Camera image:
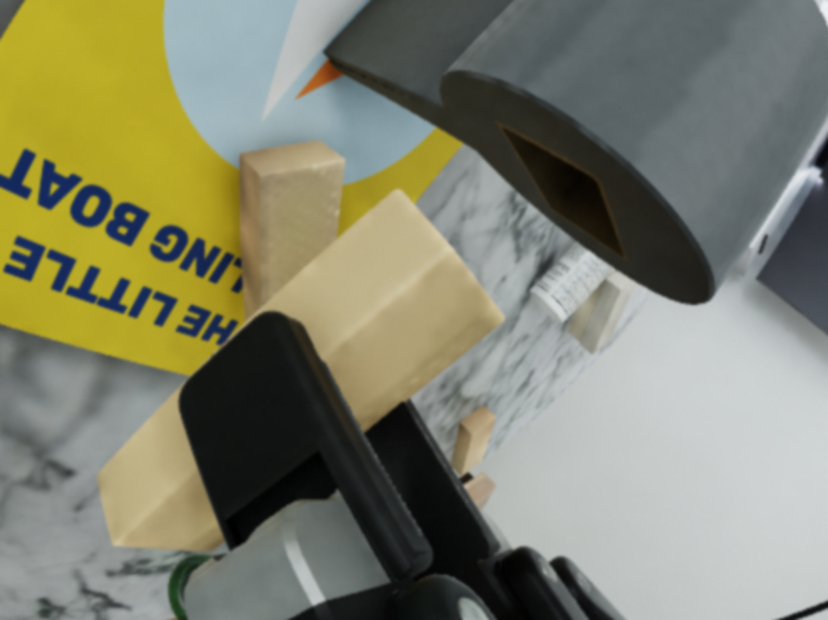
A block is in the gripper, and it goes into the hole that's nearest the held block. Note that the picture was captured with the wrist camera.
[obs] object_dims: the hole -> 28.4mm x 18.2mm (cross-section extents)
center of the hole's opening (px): (569, 197)
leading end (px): (457, 257)
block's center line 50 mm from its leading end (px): (230, 450)
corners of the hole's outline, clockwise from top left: (500, 125), (596, 179), (624, 258), (551, 208)
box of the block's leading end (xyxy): [396, 184, 508, 320]
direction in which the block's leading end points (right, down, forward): [0.77, -0.64, -0.06]
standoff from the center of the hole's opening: 20 mm
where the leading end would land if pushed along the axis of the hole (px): (538, 159)
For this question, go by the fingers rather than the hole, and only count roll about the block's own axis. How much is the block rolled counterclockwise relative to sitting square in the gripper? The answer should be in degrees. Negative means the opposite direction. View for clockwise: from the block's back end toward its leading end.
+2
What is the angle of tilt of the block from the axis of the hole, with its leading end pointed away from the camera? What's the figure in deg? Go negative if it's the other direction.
+1
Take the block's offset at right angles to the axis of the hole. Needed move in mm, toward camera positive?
-6 mm
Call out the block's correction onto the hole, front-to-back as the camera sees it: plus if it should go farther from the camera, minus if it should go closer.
+6 mm
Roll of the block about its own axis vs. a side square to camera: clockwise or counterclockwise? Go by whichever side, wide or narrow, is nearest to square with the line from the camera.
counterclockwise
